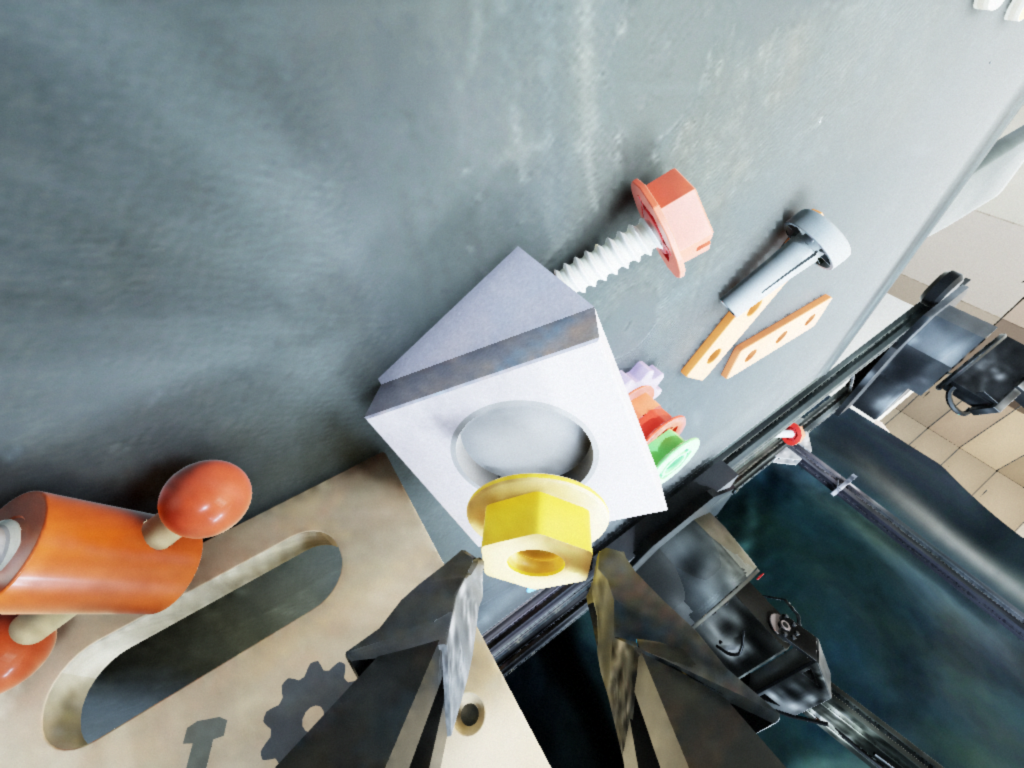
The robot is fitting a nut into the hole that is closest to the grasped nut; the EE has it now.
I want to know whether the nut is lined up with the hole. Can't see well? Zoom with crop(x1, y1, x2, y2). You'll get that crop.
crop(400, 290, 690, 580)
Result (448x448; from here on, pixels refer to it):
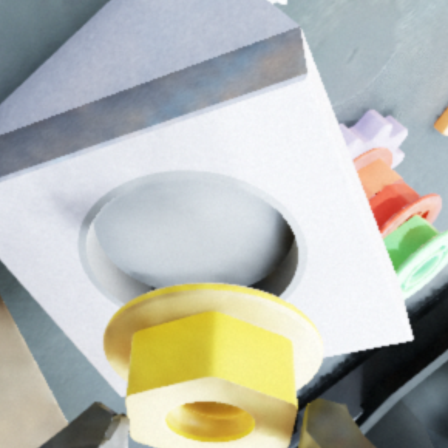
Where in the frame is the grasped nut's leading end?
(211, 345)
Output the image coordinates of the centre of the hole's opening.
(191, 258)
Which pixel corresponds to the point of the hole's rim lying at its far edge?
(188, 323)
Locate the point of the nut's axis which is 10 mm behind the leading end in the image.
(210, 405)
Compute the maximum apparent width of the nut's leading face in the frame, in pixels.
219
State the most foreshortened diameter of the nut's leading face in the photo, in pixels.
117
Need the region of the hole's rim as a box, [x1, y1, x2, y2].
[86, 177, 298, 324]
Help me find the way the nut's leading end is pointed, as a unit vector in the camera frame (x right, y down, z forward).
[0.07, -0.67, 0.74]
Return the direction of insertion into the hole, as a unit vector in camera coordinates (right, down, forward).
[0.08, -0.61, 0.79]
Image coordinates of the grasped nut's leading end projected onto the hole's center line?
(183, 359)
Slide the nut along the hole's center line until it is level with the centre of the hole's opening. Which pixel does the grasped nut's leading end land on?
(215, 243)
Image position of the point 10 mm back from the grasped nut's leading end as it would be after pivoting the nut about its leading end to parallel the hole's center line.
(209, 403)
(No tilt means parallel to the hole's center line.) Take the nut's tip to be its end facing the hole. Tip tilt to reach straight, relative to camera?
4.1° away from the camera.
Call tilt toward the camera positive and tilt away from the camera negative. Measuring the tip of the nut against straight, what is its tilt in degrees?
+4.1°
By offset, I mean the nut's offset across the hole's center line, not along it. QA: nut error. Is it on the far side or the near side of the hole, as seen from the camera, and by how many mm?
Near side, 4 mm
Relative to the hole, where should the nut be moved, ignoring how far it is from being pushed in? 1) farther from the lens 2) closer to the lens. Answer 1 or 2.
1
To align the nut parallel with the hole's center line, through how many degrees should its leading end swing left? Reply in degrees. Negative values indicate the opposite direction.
-0.6
